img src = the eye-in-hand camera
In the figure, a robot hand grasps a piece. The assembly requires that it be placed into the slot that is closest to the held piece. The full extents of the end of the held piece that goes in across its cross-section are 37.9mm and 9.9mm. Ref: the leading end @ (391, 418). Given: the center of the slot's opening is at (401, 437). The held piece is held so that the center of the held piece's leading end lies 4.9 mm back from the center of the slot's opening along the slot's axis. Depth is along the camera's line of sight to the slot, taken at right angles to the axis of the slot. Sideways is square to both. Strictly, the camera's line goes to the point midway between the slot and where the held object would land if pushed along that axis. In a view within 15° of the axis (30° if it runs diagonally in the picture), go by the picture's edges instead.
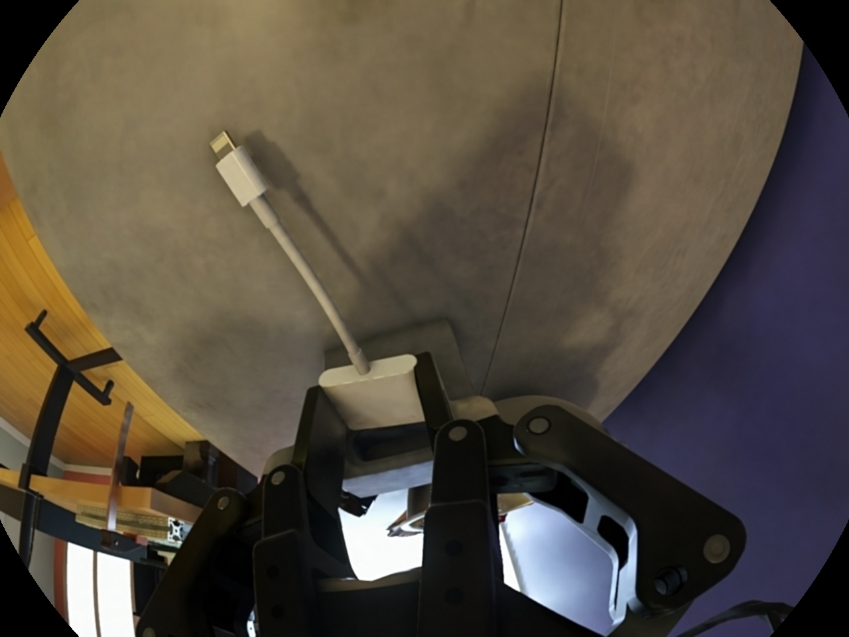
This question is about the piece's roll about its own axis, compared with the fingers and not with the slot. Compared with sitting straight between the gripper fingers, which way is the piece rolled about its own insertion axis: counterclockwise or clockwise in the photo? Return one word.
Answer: clockwise
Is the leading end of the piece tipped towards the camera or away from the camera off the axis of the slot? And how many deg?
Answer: 14 degrees towards
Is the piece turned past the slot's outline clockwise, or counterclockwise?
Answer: clockwise
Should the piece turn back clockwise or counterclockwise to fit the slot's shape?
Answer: counterclockwise
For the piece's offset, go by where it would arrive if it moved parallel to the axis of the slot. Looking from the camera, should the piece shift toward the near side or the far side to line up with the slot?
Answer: Near side
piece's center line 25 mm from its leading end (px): (366, 376)
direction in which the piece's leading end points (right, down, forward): [0.28, 0.78, 0.57]
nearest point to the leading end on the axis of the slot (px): (399, 433)
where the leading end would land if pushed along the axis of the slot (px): (394, 422)
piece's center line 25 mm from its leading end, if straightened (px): (372, 388)
